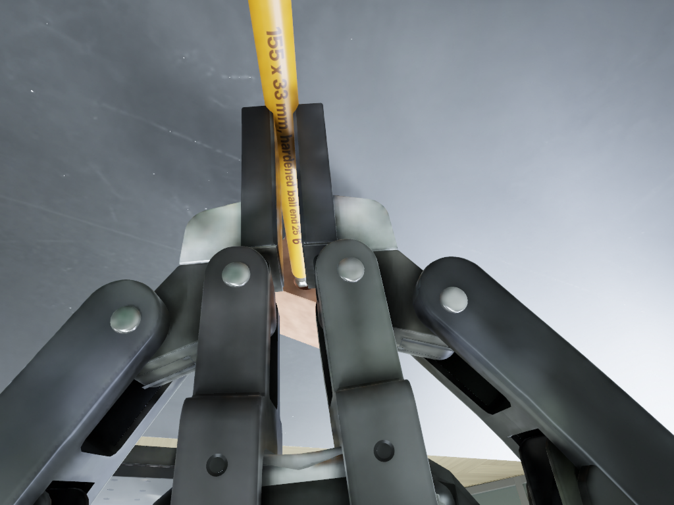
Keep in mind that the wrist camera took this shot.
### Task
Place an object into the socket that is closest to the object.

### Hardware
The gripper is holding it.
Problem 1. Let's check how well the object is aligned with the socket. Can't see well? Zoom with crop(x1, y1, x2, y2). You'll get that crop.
crop(260, 220, 360, 320)
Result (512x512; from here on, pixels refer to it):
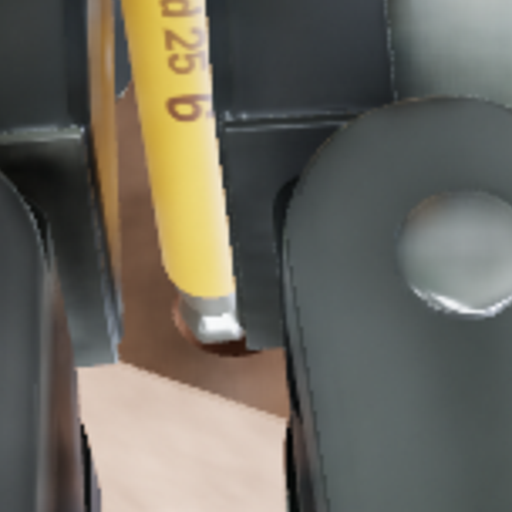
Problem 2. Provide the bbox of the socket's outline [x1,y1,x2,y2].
[174, 258, 299, 356]
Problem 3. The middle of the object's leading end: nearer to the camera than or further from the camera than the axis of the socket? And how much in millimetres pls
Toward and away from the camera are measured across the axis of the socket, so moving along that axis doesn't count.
nearer, 3.3 mm
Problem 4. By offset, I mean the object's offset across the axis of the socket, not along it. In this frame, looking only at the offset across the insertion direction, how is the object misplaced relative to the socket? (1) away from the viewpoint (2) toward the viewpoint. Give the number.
2
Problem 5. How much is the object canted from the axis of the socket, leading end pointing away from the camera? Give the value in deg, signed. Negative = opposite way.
15
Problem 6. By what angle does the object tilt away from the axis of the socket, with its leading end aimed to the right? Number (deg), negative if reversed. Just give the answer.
0
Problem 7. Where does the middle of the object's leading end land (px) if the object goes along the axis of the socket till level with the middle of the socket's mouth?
(221, 339)
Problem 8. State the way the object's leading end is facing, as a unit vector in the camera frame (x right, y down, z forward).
[-0.02, 0.46, 0.89]
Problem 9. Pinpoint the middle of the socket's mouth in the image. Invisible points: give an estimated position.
(236, 306)
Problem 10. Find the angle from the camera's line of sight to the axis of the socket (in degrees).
38°
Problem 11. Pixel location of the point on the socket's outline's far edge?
(231, 258)
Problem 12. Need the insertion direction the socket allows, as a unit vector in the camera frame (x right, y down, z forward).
[0.01, 0.66, 0.75]
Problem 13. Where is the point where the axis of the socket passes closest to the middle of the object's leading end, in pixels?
(234, 281)
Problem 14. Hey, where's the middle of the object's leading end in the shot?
(218, 314)
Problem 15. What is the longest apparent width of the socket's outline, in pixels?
126 px
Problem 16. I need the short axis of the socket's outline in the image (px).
98 px
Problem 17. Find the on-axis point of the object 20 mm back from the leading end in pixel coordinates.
(207, 206)
